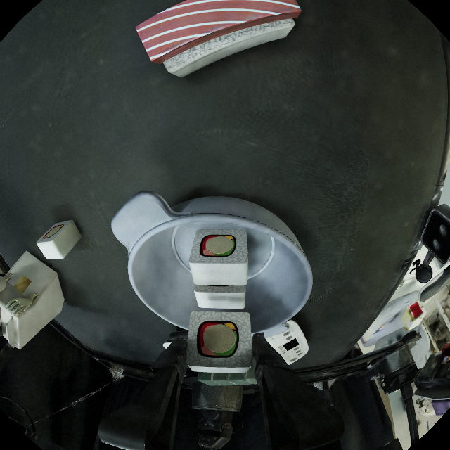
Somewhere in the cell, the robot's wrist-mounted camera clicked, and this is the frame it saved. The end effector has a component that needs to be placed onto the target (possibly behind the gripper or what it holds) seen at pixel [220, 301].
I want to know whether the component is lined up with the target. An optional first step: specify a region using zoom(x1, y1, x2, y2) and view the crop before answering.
zoom(130, 240, 280, 390)
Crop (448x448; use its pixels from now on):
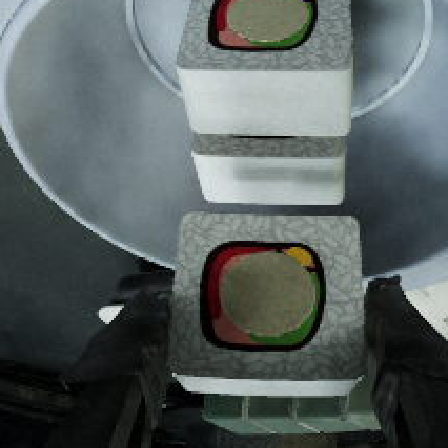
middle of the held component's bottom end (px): [270, 151]
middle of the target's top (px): [270, 182]
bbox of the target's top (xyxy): [193, 155, 343, 206]
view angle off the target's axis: 56 degrees
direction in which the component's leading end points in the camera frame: [0.01, -0.63, 0.78]
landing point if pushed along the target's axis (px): [270, 144]
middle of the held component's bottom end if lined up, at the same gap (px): [270, 189]
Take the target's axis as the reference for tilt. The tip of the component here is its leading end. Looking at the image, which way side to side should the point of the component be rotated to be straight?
Right
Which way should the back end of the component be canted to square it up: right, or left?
It should be canted left.
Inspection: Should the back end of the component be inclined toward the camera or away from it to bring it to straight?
The back end should be inclined 5° toward the camera.
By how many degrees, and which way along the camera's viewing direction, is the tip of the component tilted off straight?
5° toward the camera
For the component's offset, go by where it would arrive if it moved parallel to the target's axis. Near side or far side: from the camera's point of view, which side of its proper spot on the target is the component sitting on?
Near side
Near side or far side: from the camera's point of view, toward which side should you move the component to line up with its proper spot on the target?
Far side
